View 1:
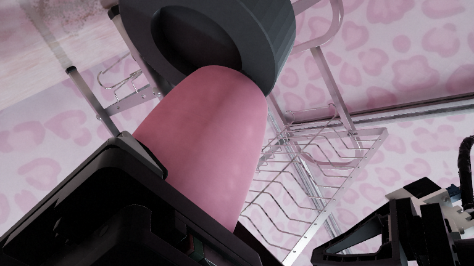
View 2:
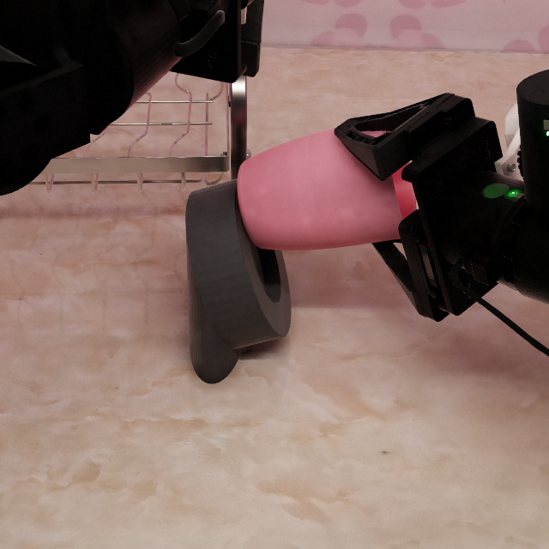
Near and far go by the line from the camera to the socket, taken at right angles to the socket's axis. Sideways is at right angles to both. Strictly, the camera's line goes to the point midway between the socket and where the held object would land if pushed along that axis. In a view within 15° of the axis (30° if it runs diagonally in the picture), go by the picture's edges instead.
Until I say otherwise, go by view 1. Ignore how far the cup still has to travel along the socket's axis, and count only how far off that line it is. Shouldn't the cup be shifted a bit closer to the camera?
Yes
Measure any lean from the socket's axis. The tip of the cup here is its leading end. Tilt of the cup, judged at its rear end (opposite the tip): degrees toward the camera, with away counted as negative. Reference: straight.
5°
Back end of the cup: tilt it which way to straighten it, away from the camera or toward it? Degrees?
Away from the camera, 5°
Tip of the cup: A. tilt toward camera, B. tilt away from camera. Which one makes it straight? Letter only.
A
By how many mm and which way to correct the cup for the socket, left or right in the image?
34.8 mm left
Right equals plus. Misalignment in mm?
34.8 mm
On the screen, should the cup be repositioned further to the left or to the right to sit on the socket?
It should be repositioned further to the left.
